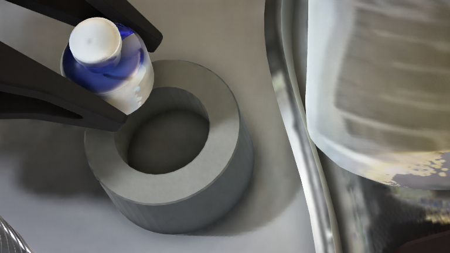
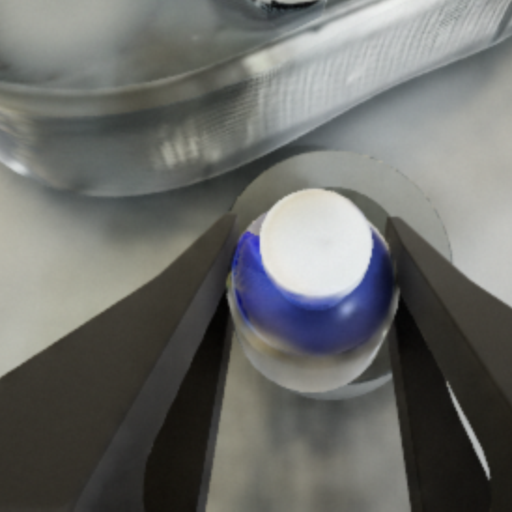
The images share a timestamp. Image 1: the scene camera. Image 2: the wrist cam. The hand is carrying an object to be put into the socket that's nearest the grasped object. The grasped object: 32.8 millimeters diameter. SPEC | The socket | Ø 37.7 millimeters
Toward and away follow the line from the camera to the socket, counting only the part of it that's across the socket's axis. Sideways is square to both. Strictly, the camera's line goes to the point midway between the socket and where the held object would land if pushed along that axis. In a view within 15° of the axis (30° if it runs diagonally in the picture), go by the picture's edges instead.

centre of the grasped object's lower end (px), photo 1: (111, 80)
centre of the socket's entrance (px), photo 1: (161, 129)
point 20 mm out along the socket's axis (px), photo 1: (149, 107)
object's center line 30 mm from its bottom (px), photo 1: (95, 44)
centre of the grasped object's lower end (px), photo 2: (310, 306)
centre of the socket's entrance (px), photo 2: (335, 252)
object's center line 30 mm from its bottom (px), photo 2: (318, 247)
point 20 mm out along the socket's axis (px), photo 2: (340, 223)
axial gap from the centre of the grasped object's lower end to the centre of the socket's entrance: 19.6 mm
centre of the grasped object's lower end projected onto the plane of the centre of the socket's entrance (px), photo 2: (308, 327)
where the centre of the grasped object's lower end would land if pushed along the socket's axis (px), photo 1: (124, 103)
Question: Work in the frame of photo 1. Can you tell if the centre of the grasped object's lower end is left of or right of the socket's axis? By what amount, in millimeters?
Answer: left, 7.3 mm
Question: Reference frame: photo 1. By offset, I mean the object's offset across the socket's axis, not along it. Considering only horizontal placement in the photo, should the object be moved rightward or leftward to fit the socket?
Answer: It should be moved rightward.
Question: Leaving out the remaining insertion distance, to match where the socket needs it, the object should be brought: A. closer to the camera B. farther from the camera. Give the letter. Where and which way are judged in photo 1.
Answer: A
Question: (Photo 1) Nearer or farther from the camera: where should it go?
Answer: nearer
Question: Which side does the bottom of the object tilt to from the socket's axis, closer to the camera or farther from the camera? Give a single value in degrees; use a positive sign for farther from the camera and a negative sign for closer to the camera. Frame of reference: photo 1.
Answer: +4
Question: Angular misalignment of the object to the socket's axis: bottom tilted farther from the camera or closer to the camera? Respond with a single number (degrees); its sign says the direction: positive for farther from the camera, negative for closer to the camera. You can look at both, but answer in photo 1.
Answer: +4
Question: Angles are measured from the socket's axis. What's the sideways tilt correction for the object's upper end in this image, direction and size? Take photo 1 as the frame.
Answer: Left, 2°
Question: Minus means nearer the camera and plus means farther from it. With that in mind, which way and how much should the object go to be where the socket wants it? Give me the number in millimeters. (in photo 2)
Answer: +19.5 mm
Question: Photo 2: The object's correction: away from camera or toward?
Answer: Away from the camera.
